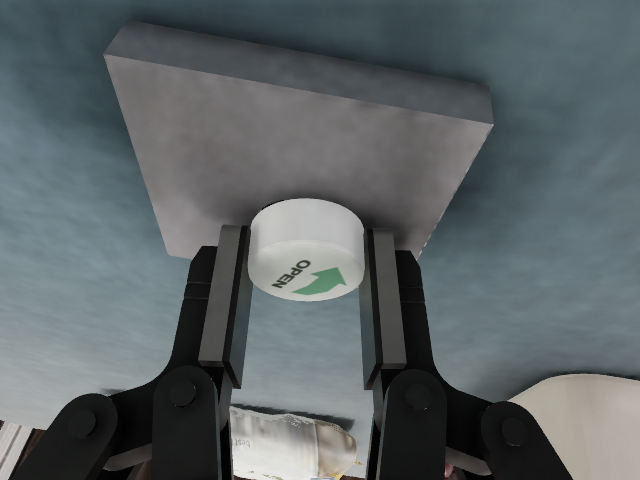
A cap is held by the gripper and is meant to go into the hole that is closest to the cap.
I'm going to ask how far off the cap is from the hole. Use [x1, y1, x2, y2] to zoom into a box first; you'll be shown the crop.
[210, 60, 450, 300]
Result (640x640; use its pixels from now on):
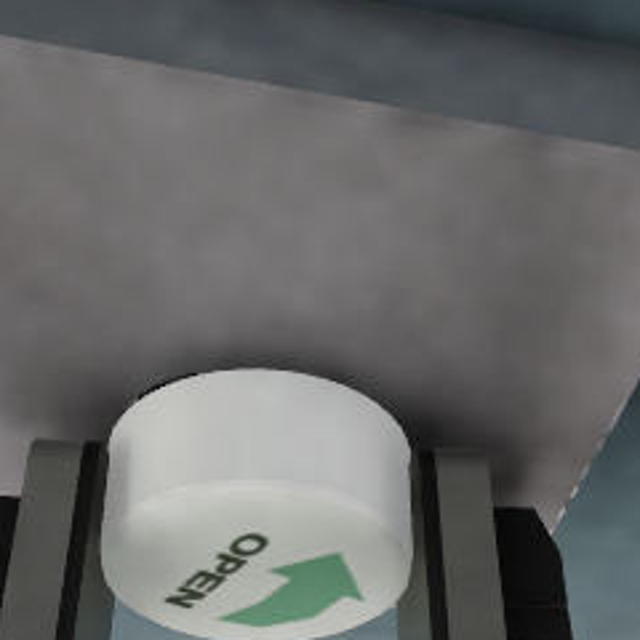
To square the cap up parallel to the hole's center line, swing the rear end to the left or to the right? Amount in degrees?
Left, 7 degrees
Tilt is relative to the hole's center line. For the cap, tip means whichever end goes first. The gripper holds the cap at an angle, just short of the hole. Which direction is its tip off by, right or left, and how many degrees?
Left, 7 degrees
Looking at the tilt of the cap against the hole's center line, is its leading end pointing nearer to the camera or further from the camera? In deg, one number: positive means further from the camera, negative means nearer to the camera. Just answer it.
0
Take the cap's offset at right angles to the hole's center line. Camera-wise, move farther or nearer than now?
Farther
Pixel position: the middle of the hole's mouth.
[262, 467]
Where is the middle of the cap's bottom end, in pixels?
[259, 463]
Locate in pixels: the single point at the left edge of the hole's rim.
[114, 440]
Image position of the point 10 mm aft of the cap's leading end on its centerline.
[257, 544]
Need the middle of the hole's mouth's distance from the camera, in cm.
13.1 cm
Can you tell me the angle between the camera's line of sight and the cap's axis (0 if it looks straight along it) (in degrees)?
56 degrees
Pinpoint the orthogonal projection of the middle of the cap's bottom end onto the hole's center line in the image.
[259, 483]
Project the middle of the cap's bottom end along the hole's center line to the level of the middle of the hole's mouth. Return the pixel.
[262, 447]
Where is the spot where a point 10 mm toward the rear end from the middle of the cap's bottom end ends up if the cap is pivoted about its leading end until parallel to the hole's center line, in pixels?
[245, 542]
